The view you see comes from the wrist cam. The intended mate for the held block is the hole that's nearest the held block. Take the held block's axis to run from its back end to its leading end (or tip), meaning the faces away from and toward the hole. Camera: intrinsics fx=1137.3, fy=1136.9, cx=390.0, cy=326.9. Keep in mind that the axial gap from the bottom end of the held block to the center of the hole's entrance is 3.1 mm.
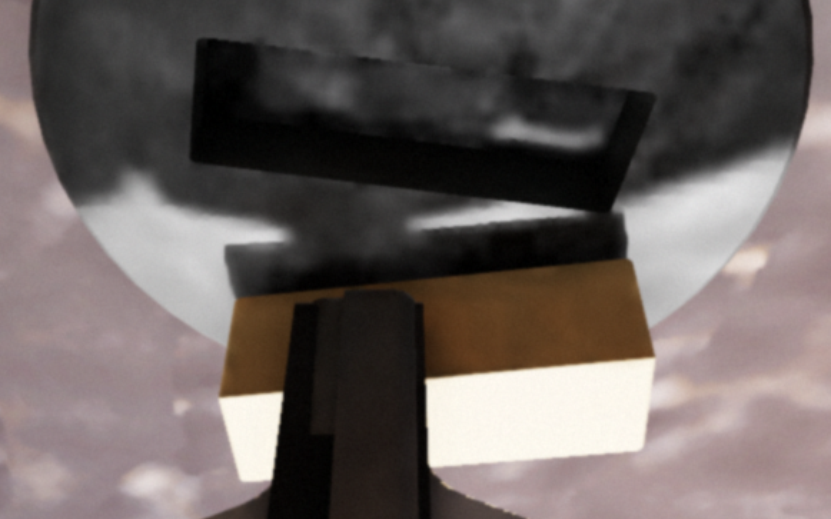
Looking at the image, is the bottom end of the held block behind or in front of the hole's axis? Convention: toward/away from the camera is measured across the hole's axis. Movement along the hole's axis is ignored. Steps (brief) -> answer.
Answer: Leading end at (433, 322), hole at (416, 128)
Gap along the axis ≈ 3.1 mm
Pushed straight in, it lands at (433, 303)
Its miss has a component of 173.5 px away from the viewer
Scale that way ≈ 7.86 px/mm
Offset = 173.5 / 7.86 = 22.1 mm
So: Behind
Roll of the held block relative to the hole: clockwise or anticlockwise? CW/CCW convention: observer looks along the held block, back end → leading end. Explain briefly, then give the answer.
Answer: Across its leading end, its midline runs from (242, 339) to (630, 304)
Matched to the hole, that would run from (238, 302) to (623, 341)
So it's rolled about 15° anticlockwise
So: Anticlockwise
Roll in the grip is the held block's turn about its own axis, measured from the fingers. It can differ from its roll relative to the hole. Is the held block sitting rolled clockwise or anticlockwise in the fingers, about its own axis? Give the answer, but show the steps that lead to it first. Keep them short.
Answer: Across its leading end, its midline runs from (242, 339) to (630, 304)
Square in the fingers, that would run from (239, 323) to (628, 321)
So it's rolled about 7° anticlockwise
So: Anticlockwise
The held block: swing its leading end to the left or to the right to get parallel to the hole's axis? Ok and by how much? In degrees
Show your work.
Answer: Leading end at (433, 322)
10 mm back along its center line: (435, 389)
If it were straight, that would be at (433, 389)
The difference has a component of 2.3 px to the right
At about 10.0 px/mm, that's 2.3 / 10.0 = 0.2 mm
Its back end leans asin(0.2 / 10) = 1° that way, so its leading end points to the left
So: Right, 1 deg
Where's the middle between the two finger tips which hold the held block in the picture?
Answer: (362, 378)
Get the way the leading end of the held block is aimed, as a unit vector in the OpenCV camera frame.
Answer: [0.01, -0.67, 0.74]
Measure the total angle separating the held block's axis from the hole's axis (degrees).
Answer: 1 deg
